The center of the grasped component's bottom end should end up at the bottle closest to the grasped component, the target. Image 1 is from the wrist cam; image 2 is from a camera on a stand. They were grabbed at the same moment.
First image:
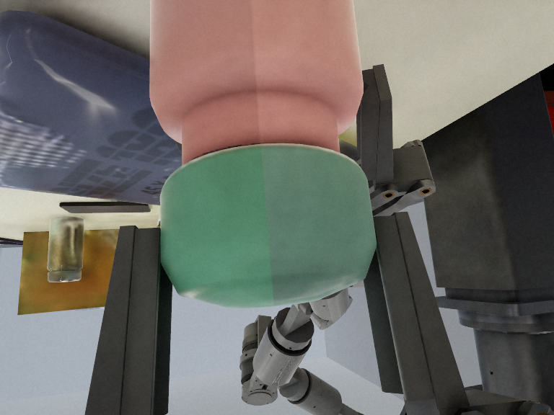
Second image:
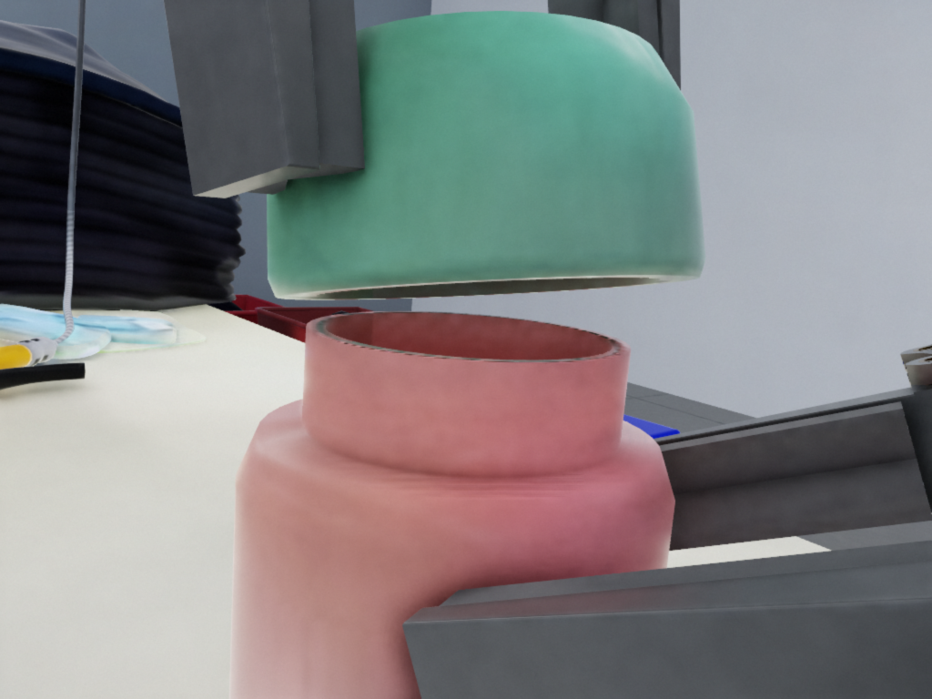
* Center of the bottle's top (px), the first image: (262, 170)
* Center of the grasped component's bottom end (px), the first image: (265, 192)
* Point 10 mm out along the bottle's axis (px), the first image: (264, 196)
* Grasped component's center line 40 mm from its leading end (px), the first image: (273, 303)
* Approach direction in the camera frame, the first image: [-0.06, -0.98, 0.18]
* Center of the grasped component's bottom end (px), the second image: (488, 289)
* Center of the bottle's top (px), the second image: (470, 332)
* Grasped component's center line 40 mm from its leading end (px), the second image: (477, 52)
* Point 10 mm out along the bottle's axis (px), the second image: (474, 275)
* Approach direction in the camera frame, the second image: [-0.08, 0.98, 0.16]
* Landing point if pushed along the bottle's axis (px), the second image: (485, 335)
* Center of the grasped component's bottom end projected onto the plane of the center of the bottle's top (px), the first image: (263, 172)

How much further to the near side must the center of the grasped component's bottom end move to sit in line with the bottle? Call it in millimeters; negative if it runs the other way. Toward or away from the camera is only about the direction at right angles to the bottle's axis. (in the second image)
-1.4

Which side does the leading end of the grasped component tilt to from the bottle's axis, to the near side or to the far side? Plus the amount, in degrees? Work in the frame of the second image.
Near side, 7°

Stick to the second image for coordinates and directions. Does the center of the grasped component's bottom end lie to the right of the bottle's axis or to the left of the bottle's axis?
Right

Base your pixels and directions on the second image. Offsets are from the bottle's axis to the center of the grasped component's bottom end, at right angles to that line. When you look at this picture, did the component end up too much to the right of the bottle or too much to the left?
right

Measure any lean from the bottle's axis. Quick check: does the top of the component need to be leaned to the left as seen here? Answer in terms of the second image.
No.

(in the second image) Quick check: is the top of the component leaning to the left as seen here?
Yes.

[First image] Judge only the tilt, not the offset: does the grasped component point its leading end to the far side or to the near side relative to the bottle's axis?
Far side

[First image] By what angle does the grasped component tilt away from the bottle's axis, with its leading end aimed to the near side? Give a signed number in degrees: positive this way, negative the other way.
-10

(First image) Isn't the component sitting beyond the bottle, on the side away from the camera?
Yes

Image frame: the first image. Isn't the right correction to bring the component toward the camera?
Yes
